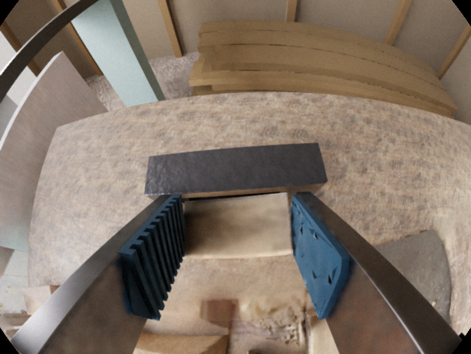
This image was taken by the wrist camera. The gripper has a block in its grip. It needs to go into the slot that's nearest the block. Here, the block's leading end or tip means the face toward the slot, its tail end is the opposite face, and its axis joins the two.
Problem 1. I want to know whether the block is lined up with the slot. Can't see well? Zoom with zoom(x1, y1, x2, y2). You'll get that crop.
zoom(130, 120, 350, 340)
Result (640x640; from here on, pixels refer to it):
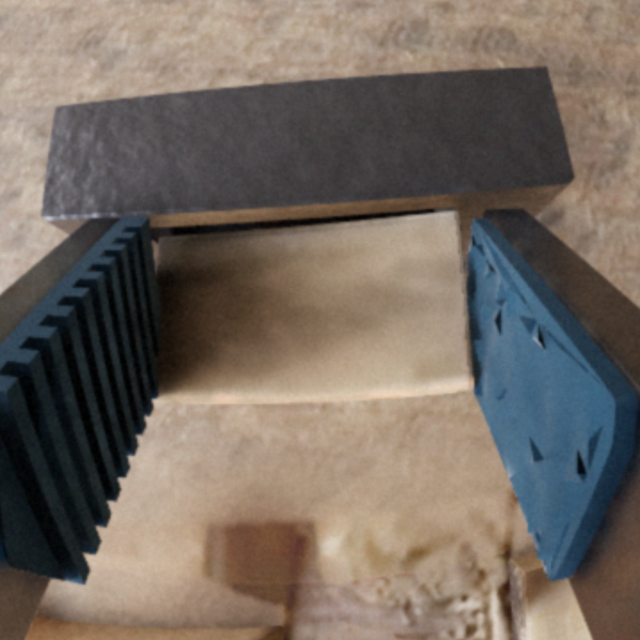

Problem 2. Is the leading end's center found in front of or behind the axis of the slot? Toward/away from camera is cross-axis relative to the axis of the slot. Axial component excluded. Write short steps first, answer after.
Leading end at (310, 237), slot at (299, 235)
Gap along the axis ≈ 1.1 mm
Pushed straight in, it lands at (310, 229)
Its miss has a component of 4.7 px toward the viewer
Scale that way ≈ 1.72 px/mm
Offset = 4.7 / 1.72 = 2.7 mm
Answer: in front

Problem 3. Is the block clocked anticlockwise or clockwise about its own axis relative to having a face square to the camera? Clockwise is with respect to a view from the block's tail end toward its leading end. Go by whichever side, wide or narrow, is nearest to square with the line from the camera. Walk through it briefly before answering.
Across its leading end, its midline runs from (177, 247) to (456, 222)
Square to the camera, that would run from (169, 241) to (452, 229)
So it's rolled about 10° anticlockwise
Answer: anticlockwise

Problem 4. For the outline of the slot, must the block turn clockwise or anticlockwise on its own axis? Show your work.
Across its leading end, its midline runs from (177, 247) to (456, 222)
Matched to the slot, that would run from (171, 243) to (453, 227)
So it's rolled about 7° anticlockwise
Answer: clockwise

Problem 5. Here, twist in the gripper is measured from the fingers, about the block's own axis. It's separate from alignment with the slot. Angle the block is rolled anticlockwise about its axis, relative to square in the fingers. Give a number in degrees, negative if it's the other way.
+10

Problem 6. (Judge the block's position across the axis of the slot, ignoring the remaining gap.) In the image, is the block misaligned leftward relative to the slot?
No

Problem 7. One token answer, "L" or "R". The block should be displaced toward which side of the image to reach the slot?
L

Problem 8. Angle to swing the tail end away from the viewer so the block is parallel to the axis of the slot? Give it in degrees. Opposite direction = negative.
+1

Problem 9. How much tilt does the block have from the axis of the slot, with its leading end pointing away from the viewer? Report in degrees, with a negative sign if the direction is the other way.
+1

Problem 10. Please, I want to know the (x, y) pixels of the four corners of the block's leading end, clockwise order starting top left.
(157, 235), (458, 206), (453, 235), (194, 258)

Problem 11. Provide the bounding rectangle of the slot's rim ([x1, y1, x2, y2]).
[138, 206, 457, 255]

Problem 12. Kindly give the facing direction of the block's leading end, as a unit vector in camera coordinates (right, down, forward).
[-0.04, -0.92, 0.39]

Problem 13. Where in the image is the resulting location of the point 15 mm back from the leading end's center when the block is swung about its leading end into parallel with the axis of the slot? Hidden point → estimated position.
(316, 336)
